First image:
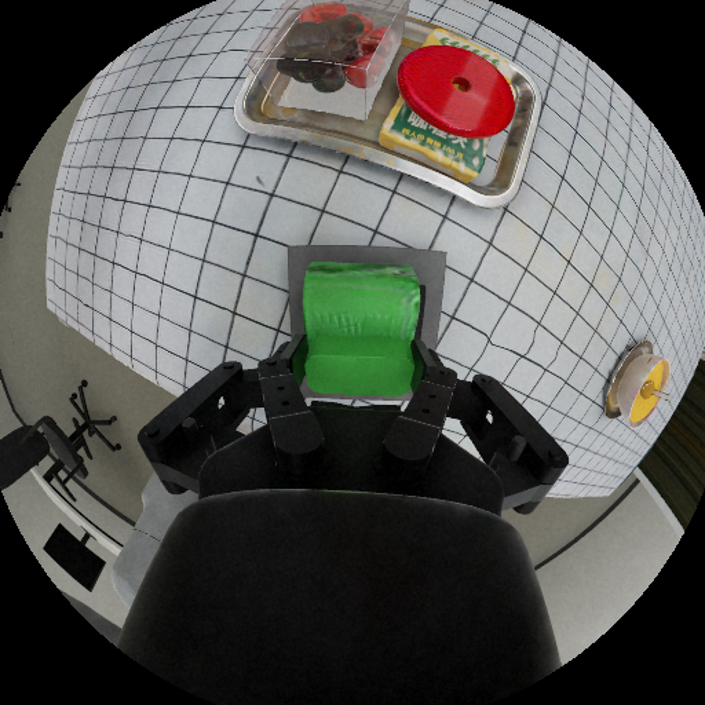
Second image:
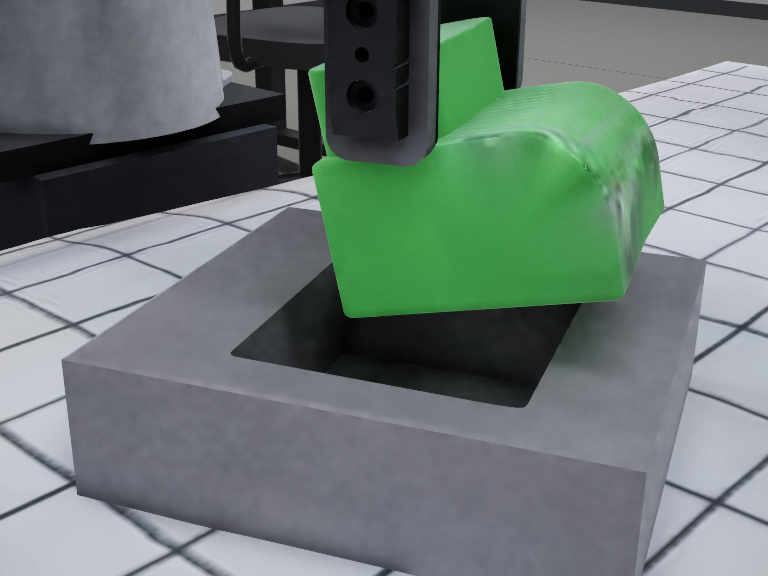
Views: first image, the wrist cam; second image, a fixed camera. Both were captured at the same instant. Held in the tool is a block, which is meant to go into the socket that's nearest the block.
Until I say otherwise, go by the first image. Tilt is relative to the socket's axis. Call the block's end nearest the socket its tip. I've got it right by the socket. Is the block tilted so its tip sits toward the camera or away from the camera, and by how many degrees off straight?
Tip toward the camera, 13.0°

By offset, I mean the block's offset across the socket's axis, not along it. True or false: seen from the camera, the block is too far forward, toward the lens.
True

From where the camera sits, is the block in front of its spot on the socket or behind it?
in front

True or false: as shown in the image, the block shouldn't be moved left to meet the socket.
True

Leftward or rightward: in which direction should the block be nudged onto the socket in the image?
Rightward
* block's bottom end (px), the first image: (359, 306)
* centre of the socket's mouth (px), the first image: (377, 326)
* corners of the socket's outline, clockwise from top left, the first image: (331, 280), (426, 284), (417, 368), (332, 365)
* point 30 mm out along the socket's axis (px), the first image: (380, 341)
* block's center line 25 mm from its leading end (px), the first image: (358, 324)
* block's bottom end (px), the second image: (512, 262)
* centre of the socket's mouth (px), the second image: (419, 318)
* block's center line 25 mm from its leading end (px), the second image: (494, 160)
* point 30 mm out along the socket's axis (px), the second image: (421, 197)
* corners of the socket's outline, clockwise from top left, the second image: (222, 355), (343, 252), (589, 287), (524, 410)
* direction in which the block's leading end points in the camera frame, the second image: [0.21, 0.93, 0.30]
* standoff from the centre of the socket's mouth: 11.9 mm
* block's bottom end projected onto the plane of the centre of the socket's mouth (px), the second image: (509, 308)
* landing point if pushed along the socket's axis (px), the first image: (359, 302)
